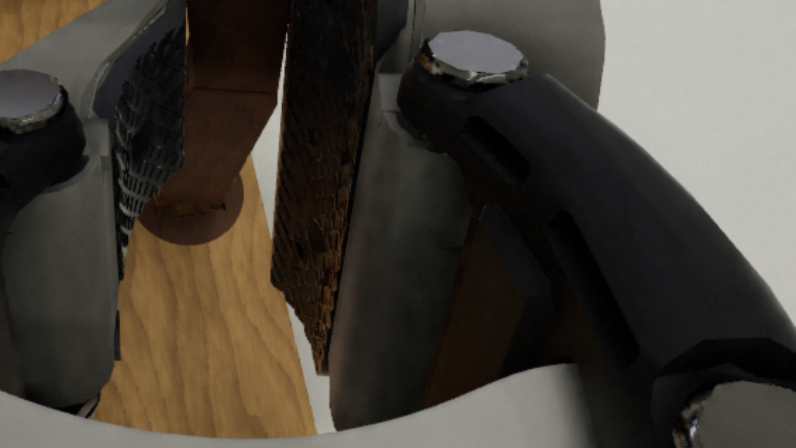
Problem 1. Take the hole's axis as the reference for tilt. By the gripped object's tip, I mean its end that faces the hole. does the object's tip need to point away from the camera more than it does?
no
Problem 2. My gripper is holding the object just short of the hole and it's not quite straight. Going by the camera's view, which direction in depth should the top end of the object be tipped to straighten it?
Away from the camera
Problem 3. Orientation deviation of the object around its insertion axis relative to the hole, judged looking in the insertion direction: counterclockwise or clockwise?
clockwise
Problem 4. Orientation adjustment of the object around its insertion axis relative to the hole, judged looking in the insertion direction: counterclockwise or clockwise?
counterclockwise
